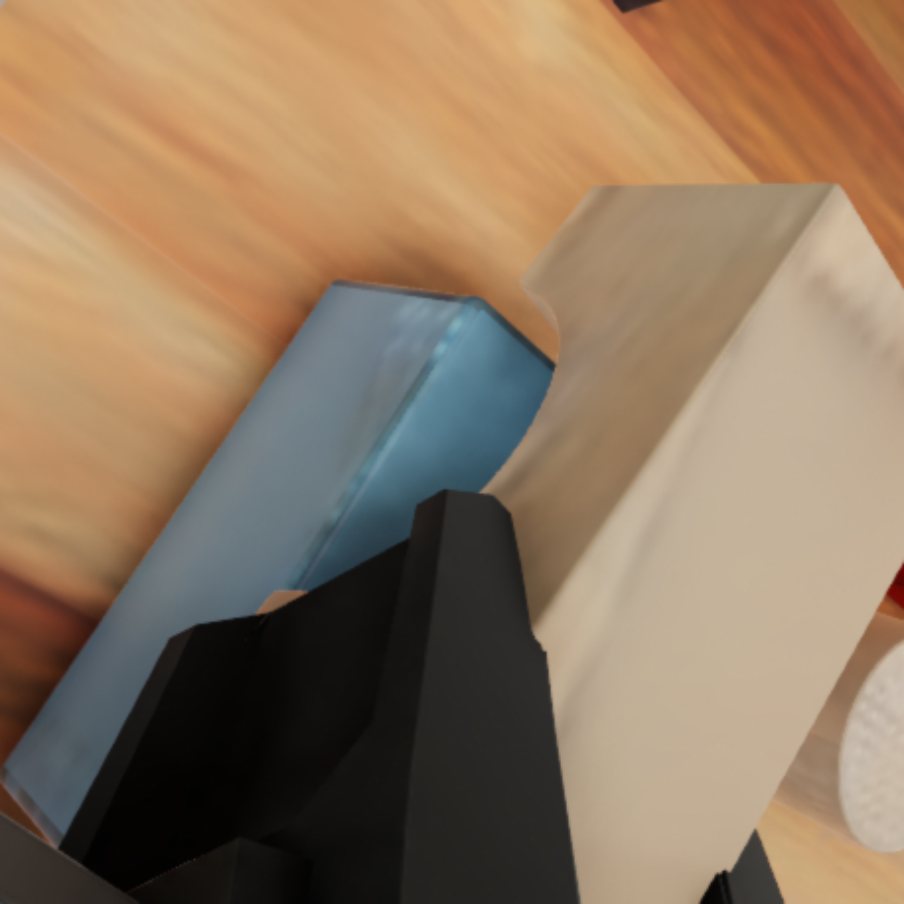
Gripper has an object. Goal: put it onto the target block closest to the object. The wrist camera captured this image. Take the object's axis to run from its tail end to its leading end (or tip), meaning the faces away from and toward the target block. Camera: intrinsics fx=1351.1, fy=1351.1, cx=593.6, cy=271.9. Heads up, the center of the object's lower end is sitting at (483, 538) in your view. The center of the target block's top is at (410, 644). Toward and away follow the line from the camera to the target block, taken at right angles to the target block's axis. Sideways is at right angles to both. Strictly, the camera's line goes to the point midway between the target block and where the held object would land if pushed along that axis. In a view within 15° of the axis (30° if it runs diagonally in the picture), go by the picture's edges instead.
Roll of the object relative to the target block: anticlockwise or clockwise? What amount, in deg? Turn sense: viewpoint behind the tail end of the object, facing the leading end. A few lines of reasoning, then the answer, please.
Across its leading end, its midline runs from (258, 849) to (665, 287)
Matched to the target block, that would run from (291, 869) to (643, 262)
So it's rolled about 7° clockwise
=> Clockwise, 7°
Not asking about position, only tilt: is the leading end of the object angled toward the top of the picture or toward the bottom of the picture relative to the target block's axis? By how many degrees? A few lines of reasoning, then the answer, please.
Leading end at (483, 538)
30 mm back along its center line: (720, 616)
If it were straight, that would be at (714, 626)
The difference has a component of 11.8 px toward the top of the picture
At about 13.78 px/mm, that's 11.8 / 13.78 = 0.9 mm
Its tail end leans asin(0.9 / 30) = 2° that way, so its leading end points toward the bottom of the picture
=> Down, 2°
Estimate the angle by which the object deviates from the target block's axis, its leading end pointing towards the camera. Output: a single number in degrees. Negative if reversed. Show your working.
Leading end at (483, 538)
30 mm back along its center line: (720, 616)
If it were straight, that would be at (714, 626)
The difference has a component of 1.9 px further from the camera
At about 9.34 px/mm, that's 1.9 / 9.34 = 0.2 mm
Its tail end leans asin(0.2 / 30) = 0° that way
=> 0
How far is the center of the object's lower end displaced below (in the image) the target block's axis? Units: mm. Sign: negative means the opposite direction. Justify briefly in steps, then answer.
Leading end at (483, 538), target block at (410, 644)
Gap along the axis ≈ 5.1 mm
Pushed straight on, it lands at (453, 526)
Its miss has a component of 125.4 px toward the top of the picture
Scale that way ≈ 11.1 px/mm
Offset = 125.4 / 11.1 = 11.3 mm
=> -11.3
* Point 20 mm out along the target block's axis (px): (540, 713)
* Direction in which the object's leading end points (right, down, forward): [-0.65, -0.04, 0.76]
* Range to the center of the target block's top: 13.0 cm
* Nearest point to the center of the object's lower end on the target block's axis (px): (440, 660)
